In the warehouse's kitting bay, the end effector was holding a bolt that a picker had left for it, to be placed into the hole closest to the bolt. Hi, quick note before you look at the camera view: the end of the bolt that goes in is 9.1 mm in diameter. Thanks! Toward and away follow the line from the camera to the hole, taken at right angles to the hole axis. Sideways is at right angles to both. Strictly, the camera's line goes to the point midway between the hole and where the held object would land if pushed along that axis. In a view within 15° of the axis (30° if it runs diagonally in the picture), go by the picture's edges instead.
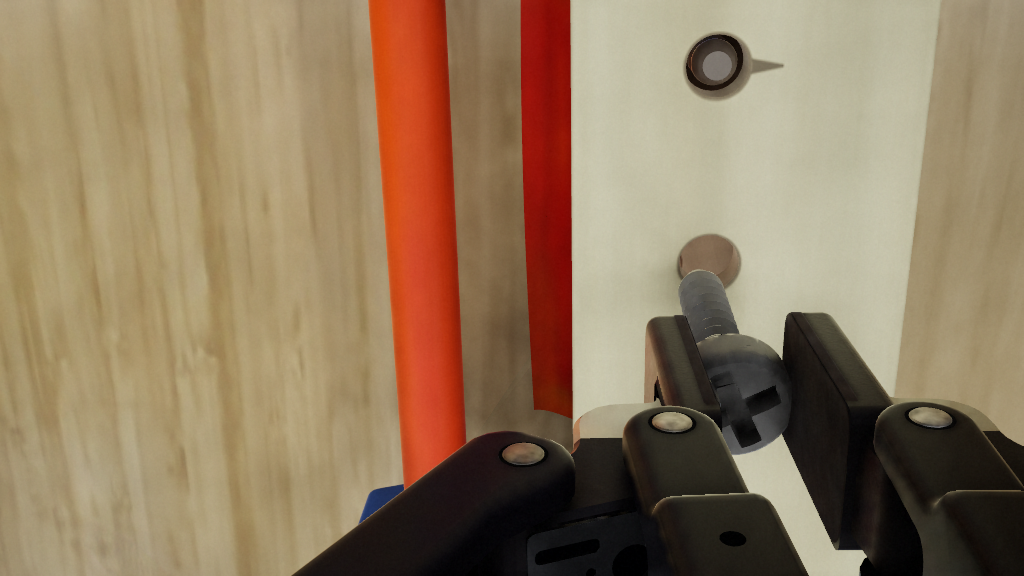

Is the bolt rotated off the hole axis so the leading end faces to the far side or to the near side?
near side

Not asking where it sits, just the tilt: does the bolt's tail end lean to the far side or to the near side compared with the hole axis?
far side
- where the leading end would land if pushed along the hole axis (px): (696, 278)

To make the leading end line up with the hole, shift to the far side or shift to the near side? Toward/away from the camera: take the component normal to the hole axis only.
near side

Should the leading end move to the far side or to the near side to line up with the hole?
near side
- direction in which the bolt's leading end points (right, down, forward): [0.04, -0.42, 0.91]
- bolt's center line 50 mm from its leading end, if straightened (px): (732, 391)
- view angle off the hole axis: 21 degrees
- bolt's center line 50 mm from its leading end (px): (735, 410)
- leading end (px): (697, 281)
